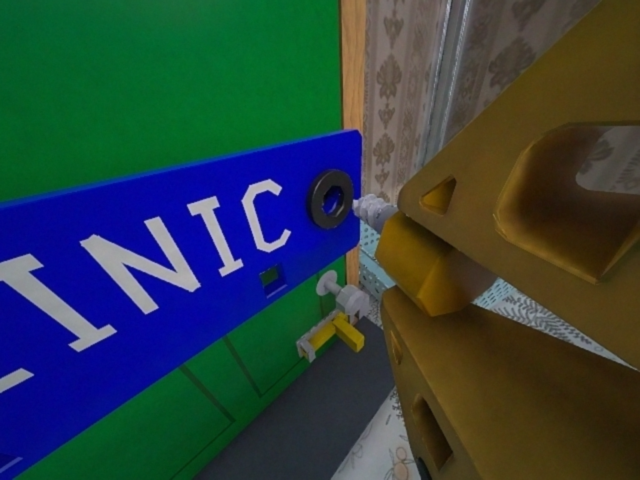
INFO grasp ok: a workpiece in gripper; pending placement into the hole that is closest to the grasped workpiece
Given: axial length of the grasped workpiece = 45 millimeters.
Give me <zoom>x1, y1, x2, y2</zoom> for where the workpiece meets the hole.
<zoom>280, 80, 490, 290</zoom>
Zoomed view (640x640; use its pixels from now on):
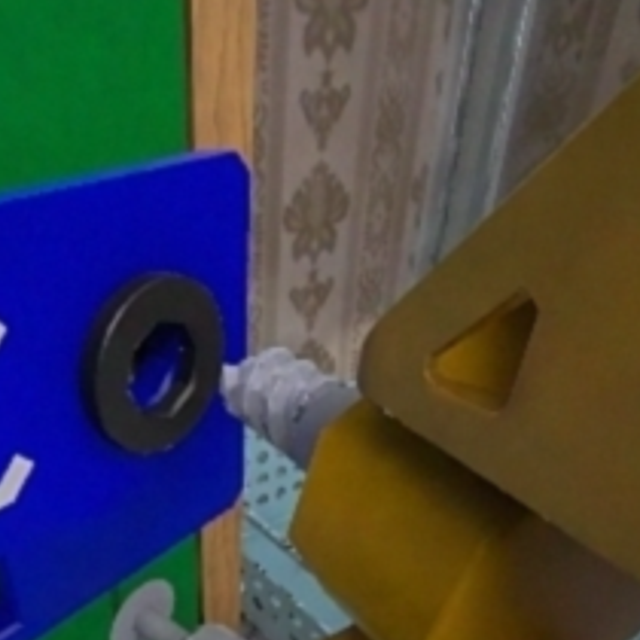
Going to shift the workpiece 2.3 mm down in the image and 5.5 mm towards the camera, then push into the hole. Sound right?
Not yet. Tilt the workpiece's rear end 10° up in the image and 20° away from the camera, pivoting on its leading end. Then make that move, and push it straight in.
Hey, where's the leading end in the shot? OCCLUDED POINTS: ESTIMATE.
(250, 378)
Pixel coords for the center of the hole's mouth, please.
(166, 369)
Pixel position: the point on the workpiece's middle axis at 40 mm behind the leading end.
(518, 553)
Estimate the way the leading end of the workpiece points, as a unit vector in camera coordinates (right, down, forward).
[-0.33, -0.47, 0.81]
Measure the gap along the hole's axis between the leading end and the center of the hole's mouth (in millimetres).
9.3 mm
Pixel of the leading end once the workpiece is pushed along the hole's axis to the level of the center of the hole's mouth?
(197, 361)
